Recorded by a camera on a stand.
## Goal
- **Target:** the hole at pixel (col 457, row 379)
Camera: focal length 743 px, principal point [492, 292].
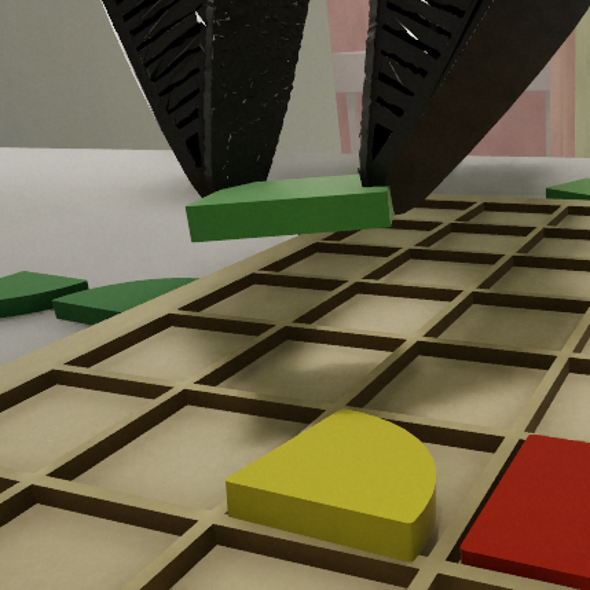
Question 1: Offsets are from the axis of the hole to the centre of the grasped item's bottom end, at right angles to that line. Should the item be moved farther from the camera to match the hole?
Yes

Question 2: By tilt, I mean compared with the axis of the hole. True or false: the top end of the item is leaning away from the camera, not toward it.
True

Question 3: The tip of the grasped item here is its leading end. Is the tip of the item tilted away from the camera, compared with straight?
No

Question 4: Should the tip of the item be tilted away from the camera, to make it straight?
Yes

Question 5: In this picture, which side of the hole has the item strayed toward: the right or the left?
It has strayed toward the left.

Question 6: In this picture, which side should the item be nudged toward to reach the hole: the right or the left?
It should be nudged toward the right.

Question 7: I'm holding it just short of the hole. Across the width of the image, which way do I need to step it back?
To the right.
